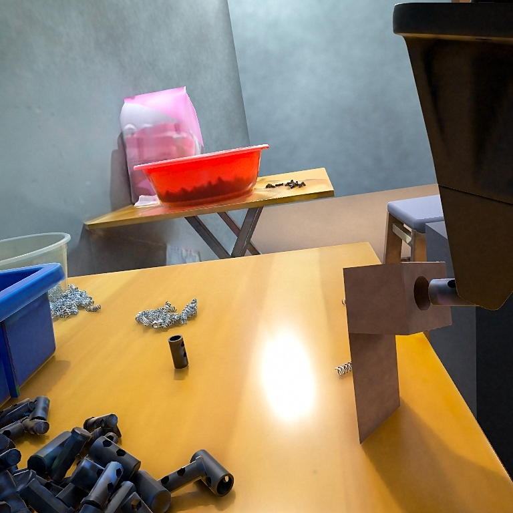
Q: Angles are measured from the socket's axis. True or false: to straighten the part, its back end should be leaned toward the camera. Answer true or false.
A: true
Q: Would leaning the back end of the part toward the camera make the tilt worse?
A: No
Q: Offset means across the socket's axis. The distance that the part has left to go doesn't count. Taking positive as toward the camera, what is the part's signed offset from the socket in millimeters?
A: +3 mm
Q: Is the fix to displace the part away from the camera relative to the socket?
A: Yes
